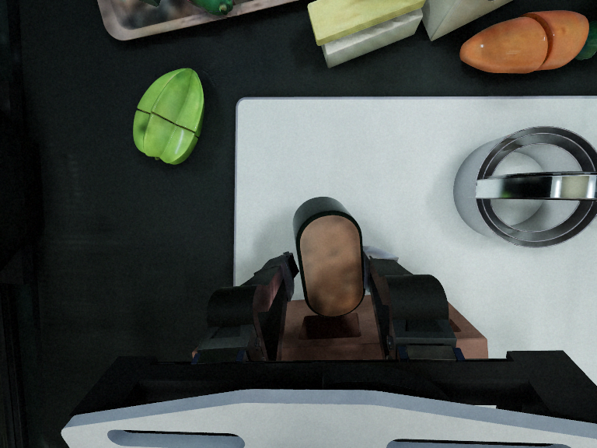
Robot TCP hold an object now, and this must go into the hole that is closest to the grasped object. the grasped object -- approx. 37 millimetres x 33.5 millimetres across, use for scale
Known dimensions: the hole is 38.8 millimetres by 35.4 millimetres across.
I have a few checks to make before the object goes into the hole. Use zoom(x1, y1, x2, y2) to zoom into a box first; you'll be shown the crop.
zoom(250, 160, 460, 370)
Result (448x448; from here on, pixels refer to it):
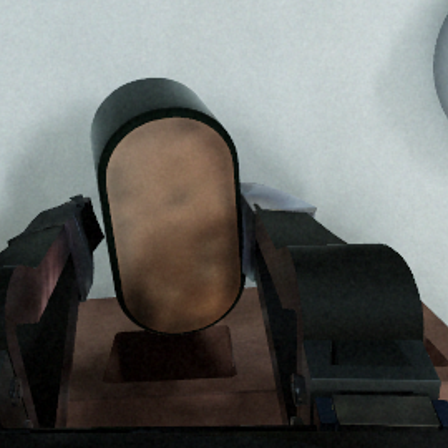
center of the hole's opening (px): (170,352)
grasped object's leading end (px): (176,302)
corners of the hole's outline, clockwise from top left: (115,332), (228,325), (237,377), (101,383)
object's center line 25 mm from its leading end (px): (168,232)
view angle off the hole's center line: 65°
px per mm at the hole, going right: 3.2
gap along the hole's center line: 16.0 mm
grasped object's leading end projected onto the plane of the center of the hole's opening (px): (182,351)
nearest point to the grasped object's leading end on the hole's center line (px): (164,303)

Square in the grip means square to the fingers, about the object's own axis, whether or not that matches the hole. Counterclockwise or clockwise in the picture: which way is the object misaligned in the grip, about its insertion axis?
counterclockwise

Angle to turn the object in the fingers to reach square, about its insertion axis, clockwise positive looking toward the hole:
+11°

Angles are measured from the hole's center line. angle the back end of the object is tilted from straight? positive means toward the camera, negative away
+16°

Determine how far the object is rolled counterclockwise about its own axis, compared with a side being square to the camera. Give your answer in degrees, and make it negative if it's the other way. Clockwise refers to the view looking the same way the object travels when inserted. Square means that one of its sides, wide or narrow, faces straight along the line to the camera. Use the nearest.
7

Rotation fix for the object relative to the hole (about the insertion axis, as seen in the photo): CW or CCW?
CW

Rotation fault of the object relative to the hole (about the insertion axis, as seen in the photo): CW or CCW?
CCW
